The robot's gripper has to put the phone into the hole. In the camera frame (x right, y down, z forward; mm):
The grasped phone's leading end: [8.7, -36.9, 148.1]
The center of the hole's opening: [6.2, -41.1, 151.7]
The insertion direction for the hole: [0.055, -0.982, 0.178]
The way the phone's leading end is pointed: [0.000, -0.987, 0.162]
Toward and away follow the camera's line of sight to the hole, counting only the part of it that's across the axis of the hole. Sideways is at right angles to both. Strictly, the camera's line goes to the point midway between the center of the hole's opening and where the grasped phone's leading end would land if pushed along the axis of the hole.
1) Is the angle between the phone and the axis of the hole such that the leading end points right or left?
left

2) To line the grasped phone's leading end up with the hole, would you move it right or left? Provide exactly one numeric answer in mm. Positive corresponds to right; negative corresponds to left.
-3

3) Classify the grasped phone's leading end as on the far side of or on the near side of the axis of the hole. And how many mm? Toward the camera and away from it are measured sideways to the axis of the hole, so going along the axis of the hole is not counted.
near side, 3 mm

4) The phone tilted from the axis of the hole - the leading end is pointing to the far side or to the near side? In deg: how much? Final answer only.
near side, 1°
